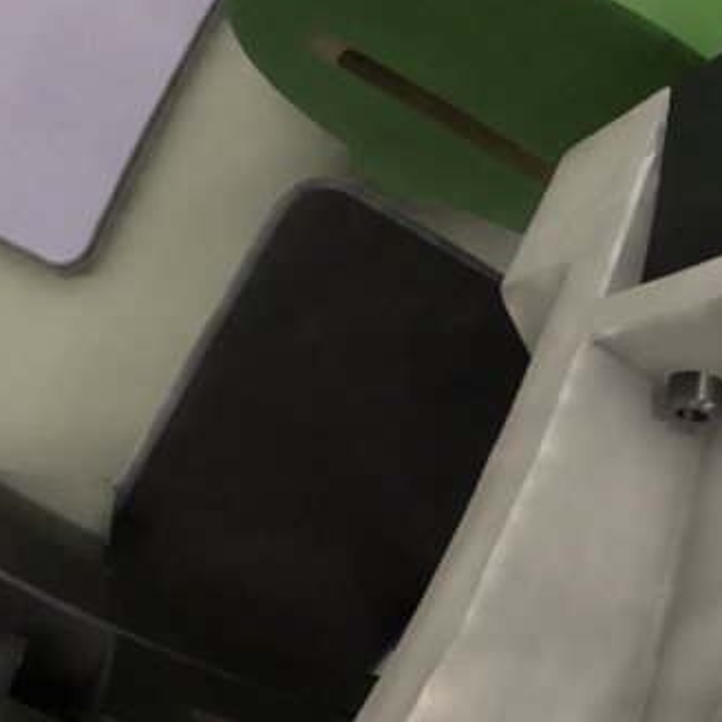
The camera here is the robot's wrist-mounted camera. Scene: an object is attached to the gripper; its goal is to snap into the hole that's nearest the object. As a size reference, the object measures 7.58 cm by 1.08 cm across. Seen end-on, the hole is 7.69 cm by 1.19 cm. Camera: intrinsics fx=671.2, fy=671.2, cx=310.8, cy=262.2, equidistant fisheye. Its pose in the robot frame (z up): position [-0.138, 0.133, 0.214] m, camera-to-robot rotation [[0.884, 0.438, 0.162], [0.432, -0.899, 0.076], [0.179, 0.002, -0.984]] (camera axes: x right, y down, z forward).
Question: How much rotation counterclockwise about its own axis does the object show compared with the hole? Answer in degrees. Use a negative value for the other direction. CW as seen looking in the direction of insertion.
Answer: 0
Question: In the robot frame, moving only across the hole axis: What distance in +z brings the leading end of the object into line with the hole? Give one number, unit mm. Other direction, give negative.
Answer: 3.7
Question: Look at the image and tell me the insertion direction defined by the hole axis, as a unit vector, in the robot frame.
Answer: [0.00, 1.00, 0.00]
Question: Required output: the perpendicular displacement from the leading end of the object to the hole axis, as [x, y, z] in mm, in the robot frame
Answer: [-1.8, 0.0, 3.7]
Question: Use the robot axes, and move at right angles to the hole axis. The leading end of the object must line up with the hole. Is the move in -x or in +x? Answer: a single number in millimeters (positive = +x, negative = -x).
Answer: -1.8
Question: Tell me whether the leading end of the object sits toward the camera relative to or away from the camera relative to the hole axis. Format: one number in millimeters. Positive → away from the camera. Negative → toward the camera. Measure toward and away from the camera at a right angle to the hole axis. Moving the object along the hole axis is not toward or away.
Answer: 4.1
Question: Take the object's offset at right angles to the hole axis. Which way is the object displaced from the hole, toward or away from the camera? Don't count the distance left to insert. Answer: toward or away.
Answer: away
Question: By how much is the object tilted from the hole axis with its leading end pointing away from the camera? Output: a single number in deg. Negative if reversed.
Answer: -6
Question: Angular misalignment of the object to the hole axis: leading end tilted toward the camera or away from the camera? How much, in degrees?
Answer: toward, 6 deg
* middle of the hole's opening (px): (503, 149)
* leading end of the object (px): (462, 249)
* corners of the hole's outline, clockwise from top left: (347, 45), (653, 233), (621, 235), (332, 63)
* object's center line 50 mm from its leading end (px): (339, 455)
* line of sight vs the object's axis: 85 deg
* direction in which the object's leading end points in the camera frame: [0.50, -0.87, -0.05]
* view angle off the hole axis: 70 deg
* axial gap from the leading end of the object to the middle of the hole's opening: 21.9 mm
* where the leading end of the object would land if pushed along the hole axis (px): (502, 155)
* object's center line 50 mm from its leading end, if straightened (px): (357, 472)
